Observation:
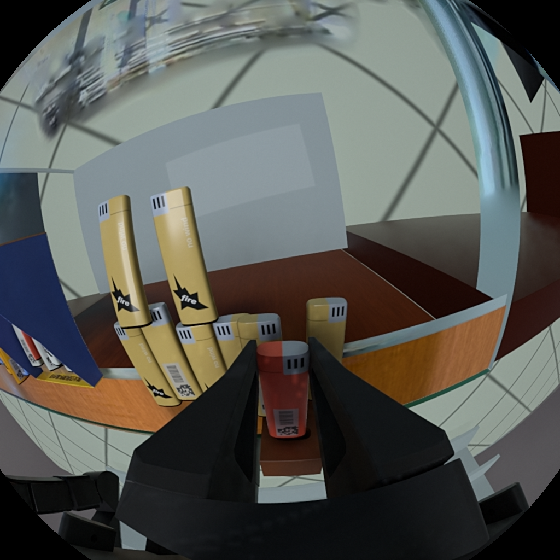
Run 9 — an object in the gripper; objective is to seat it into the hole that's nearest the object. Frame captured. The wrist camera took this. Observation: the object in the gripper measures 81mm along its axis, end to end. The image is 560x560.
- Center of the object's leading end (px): [287, 431]
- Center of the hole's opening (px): [292, 433]
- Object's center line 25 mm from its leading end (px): [286, 413]
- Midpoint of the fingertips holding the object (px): [282, 348]
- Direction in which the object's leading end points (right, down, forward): [0.05, 0.91, 0.42]
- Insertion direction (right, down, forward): [0.05, 0.95, 0.31]
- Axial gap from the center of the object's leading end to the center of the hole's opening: 2.8 mm
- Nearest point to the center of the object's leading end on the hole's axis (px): [292, 431]
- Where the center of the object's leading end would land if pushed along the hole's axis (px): [287, 434]
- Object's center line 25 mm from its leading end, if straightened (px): [286, 410]
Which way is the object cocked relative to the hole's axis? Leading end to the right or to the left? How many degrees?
0°
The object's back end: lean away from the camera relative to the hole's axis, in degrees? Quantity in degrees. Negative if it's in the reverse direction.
-6
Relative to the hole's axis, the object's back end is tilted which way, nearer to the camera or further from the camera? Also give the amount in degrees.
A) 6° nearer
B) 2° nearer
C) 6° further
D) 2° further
A
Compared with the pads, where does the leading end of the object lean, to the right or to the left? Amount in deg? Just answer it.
1° right
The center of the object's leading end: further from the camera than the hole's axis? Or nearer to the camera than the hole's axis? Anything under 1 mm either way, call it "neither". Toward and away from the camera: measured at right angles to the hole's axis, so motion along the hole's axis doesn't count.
neither
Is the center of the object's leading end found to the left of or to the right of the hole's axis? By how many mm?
3.4 mm left
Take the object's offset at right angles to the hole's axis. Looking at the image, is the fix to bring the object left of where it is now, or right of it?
The fix is to bring it right.
